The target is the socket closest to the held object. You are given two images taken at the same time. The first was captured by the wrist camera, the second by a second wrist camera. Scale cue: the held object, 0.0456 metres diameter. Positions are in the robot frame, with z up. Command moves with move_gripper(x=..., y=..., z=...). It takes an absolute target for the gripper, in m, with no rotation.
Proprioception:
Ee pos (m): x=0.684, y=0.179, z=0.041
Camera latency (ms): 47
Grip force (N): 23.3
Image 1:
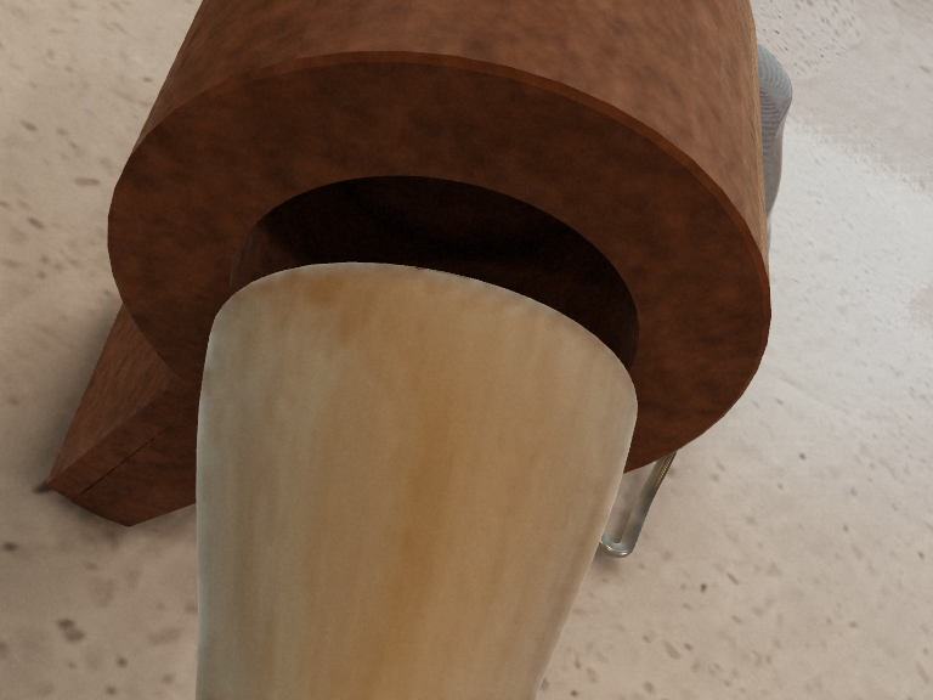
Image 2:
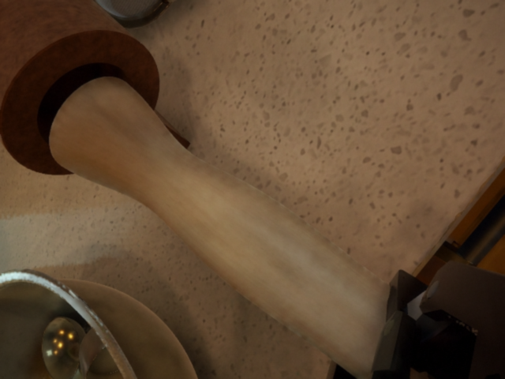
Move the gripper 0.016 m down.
move_gripper(x=0.684, y=0.179, z=0.025)
